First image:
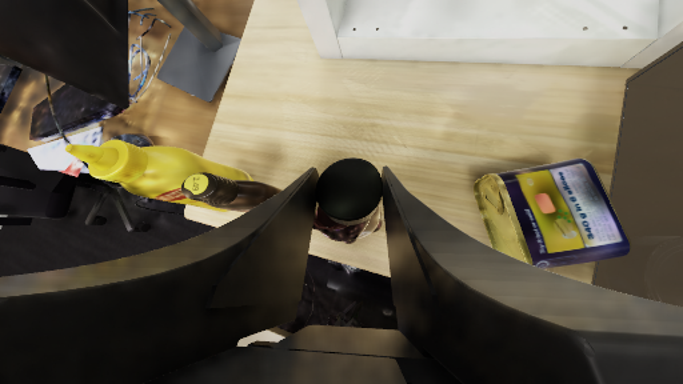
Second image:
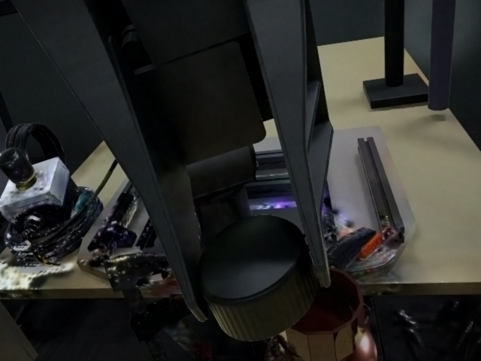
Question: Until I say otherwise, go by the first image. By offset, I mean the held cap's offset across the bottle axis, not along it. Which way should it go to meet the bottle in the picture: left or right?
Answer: Left
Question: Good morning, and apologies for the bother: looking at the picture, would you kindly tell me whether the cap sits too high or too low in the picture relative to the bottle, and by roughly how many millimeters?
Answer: Too high, by 5 mm
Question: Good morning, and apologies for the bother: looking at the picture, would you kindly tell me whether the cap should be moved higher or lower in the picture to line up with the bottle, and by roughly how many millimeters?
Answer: Lower, by 5 mm
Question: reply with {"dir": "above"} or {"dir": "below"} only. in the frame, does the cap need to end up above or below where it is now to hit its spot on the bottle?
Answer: {"dir": "below"}
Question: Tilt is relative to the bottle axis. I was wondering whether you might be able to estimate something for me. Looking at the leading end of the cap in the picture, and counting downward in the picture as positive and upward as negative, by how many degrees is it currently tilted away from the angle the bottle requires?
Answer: +3°
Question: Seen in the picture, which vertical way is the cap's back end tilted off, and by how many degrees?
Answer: Up, 3°
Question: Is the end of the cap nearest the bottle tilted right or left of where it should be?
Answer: left
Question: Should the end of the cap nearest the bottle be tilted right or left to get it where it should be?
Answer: right
